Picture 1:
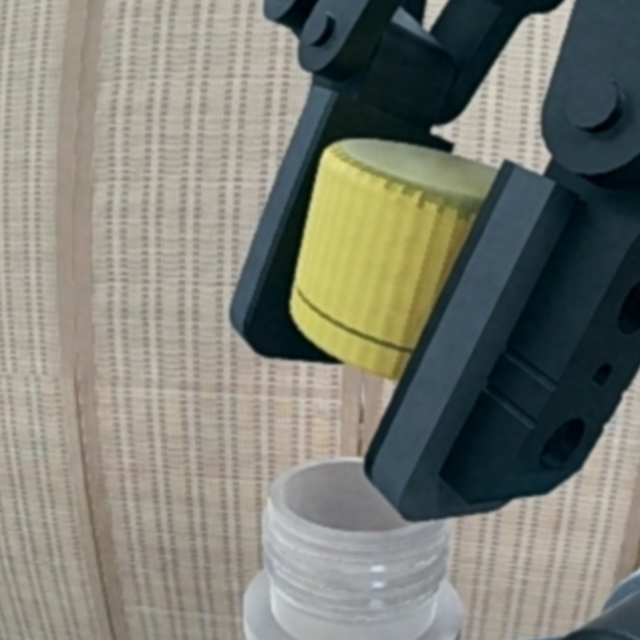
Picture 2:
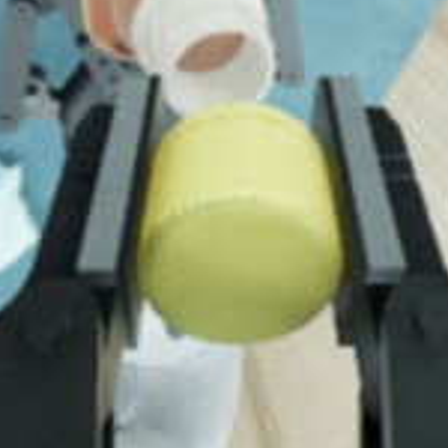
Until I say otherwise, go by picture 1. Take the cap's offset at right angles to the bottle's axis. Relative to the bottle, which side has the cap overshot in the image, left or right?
Right

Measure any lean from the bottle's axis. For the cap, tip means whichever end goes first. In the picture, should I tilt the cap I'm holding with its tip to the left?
No

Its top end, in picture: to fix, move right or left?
left

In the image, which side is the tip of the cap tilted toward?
Left

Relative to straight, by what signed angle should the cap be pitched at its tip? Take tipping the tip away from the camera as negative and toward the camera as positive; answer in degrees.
+11.8°
